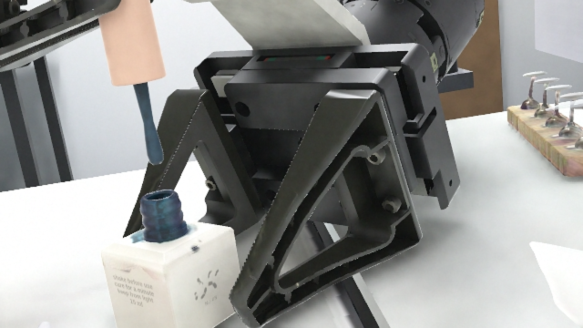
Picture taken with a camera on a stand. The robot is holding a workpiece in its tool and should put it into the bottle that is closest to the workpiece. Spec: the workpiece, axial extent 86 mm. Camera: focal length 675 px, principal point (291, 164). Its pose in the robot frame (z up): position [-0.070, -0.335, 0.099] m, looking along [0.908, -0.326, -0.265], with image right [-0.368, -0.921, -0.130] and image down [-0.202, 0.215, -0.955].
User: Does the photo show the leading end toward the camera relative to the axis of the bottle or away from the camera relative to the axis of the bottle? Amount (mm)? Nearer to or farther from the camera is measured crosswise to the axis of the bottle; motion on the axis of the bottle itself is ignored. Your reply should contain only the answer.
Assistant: Toward, 1 mm
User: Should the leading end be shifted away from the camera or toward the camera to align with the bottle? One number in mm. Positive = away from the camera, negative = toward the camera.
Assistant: 1
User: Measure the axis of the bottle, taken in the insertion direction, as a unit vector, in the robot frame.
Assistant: [0.00, 0.00, -1.00]
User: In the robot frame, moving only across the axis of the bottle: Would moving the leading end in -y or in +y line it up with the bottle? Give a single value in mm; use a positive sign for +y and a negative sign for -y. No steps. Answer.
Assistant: 1
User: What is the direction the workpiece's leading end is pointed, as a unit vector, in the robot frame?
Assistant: [-0.02, -0.02, -1.00]
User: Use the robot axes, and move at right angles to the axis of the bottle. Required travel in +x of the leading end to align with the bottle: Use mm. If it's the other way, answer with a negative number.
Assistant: 1
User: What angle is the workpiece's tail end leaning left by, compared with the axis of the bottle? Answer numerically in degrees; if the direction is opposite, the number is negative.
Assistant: 1
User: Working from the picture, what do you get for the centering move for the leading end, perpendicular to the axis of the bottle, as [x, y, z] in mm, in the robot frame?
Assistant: [1.3, 1.2, 0.0]
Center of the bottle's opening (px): (158, 195)
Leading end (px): (157, 163)
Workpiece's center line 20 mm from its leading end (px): (143, 97)
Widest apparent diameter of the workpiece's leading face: 15 px
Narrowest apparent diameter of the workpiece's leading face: 3 px
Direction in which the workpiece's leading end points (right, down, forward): [0.15, 0.96, 0.25]
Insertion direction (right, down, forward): [0.13, 0.96, 0.26]
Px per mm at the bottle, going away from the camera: 0.9
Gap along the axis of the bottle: 10 mm
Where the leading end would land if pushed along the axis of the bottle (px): (163, 195)
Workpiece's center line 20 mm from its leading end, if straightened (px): (144, 97)
